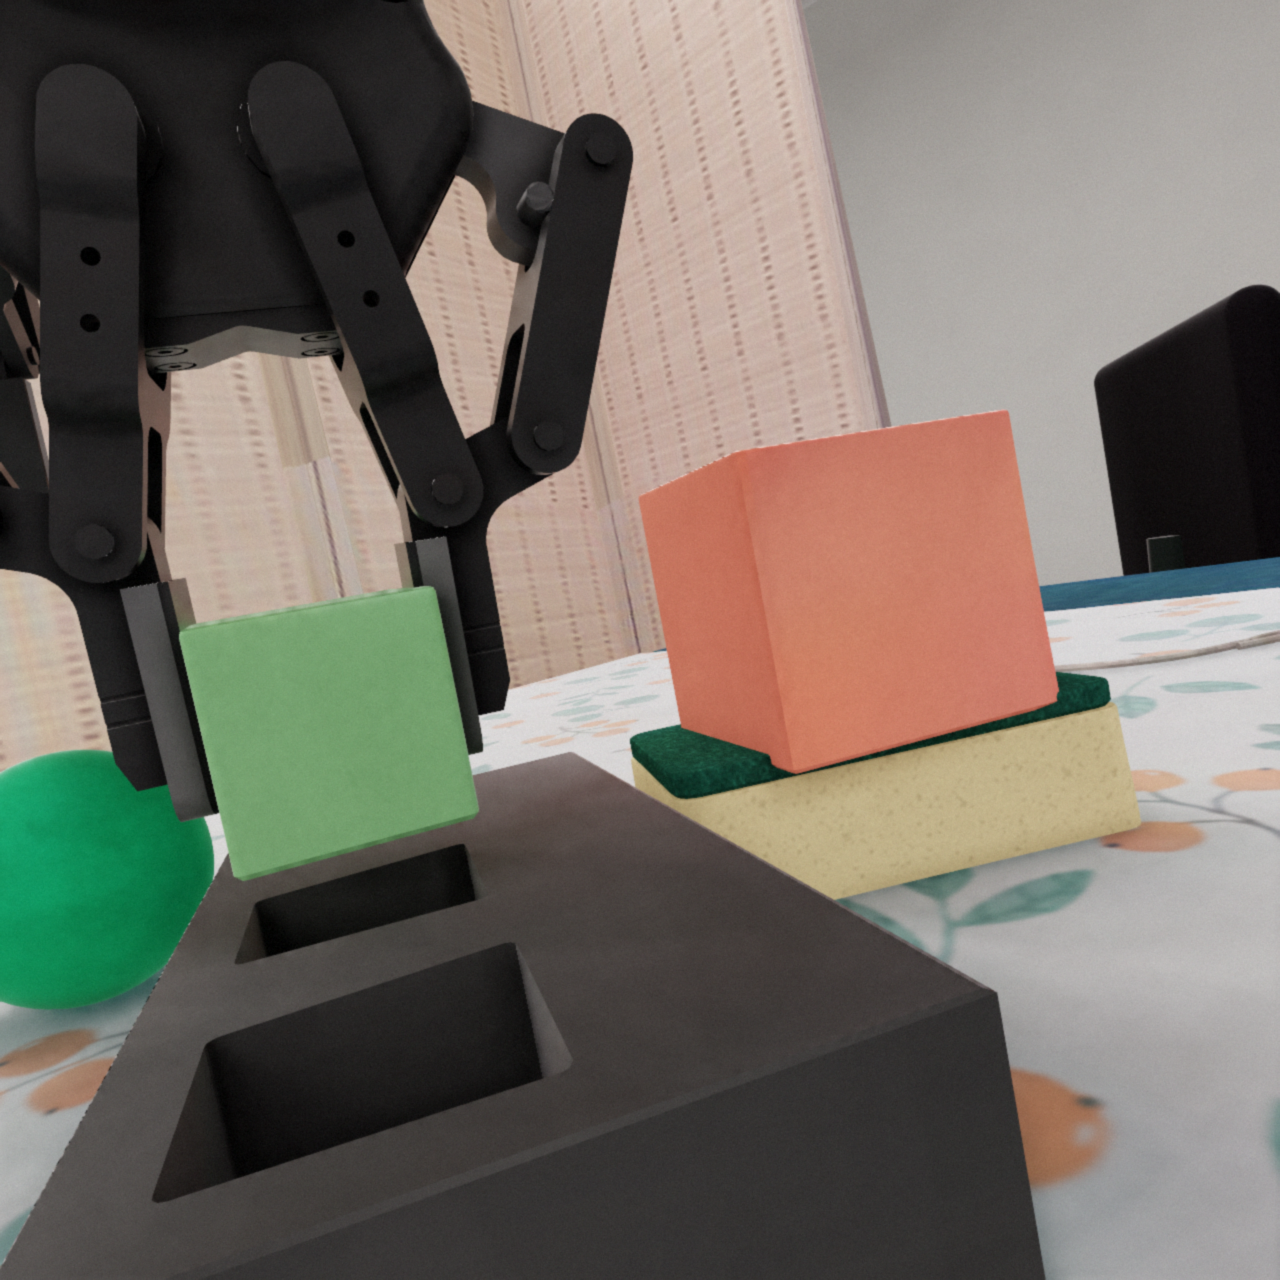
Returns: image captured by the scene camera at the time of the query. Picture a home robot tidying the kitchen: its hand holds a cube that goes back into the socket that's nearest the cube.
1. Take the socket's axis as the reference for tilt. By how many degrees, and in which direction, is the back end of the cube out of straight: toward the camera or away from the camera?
2.7°, toward the camera
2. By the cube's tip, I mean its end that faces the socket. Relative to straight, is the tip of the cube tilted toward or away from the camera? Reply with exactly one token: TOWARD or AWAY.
AWAY
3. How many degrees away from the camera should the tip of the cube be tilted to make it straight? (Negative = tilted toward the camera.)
-2.7°
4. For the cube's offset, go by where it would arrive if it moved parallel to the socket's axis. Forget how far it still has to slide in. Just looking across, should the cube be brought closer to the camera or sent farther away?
closer
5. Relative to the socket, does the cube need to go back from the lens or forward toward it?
Forward toward the lens, 1.8 mm.
